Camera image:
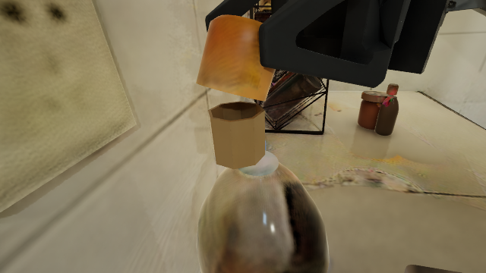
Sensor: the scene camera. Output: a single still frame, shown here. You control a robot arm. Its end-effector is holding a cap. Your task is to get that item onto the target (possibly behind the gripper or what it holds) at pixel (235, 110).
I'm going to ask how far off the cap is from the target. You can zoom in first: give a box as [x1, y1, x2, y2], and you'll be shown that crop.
[160, 0, 330, 170]
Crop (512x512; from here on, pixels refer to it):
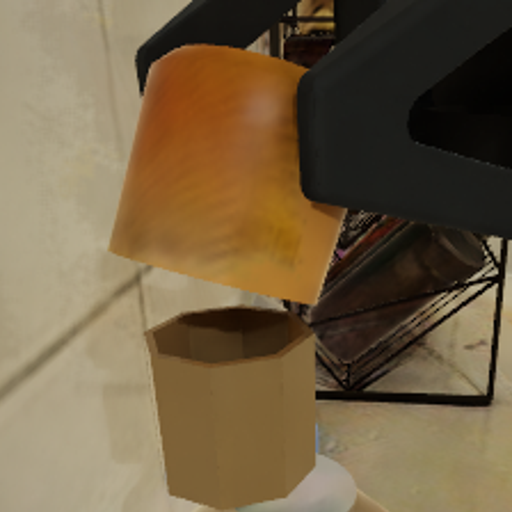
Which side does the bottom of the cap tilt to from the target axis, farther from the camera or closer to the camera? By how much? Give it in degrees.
closer, 13.4°
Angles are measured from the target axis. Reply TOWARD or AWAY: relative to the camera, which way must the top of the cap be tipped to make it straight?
TOWARD
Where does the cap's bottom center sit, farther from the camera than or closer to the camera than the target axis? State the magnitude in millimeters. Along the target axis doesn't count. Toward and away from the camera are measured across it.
closer, 1 mm
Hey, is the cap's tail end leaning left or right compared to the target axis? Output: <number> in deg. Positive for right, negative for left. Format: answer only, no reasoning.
18.3
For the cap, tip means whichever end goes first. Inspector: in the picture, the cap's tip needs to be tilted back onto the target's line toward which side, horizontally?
Right
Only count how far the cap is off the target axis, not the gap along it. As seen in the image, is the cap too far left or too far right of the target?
Too far left
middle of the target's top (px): [227, 332]
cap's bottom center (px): [213, 277]
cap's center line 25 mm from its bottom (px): [253, 110]
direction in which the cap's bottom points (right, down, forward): [-0.25, 0.94, 0.22]
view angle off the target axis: 69.5°
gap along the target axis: 10 mm
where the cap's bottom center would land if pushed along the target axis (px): [218, 335]
